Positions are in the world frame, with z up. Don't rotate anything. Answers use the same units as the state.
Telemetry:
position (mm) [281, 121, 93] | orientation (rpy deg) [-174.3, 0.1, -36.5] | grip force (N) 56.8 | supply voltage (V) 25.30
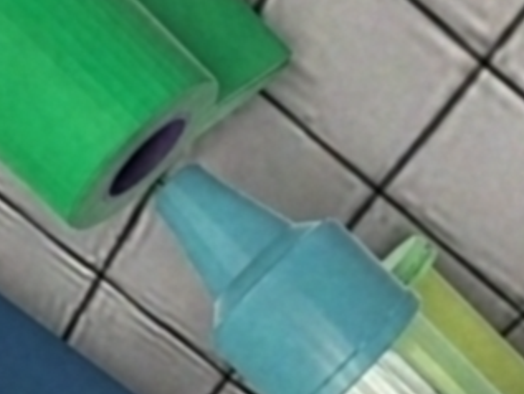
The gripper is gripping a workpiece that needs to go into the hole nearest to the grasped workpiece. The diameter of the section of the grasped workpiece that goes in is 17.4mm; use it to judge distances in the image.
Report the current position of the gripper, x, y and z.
[281, 121, 93]
